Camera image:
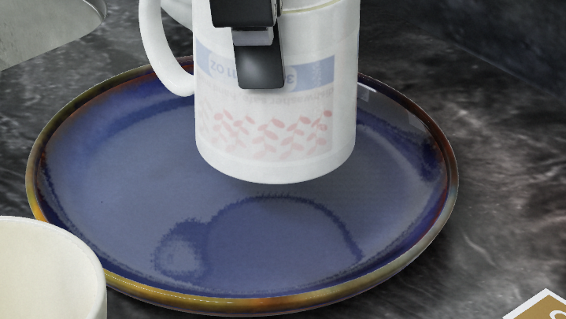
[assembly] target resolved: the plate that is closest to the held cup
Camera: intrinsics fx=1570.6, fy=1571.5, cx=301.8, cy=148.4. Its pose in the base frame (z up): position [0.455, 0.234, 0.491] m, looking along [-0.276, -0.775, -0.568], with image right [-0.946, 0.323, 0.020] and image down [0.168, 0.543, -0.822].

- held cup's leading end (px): x=275, y=139
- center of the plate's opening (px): x=243, y=163
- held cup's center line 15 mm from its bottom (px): x=275, y=115
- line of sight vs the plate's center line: 55°
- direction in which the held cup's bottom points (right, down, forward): [-0.01, 0.83, 0.55]
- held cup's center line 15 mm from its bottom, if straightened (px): x=275, y=115
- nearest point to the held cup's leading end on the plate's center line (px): x=243, y=140
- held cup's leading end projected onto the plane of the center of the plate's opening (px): x=275, y=162

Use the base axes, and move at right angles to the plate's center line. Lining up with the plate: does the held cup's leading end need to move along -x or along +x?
+x

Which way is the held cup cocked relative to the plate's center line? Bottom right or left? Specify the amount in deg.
0°

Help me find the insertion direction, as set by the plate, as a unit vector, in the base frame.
[0.00, 0.00, -1.00]

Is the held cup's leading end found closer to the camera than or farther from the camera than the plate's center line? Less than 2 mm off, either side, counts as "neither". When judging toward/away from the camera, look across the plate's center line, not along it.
neither

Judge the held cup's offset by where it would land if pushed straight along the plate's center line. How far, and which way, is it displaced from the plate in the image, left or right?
16.4 mm right

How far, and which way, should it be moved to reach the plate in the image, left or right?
16.4 mm left

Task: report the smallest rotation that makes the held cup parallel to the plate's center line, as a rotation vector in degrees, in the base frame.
[-1, 0, 0]

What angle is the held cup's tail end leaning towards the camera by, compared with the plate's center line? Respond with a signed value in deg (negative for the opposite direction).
-1
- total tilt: 1°
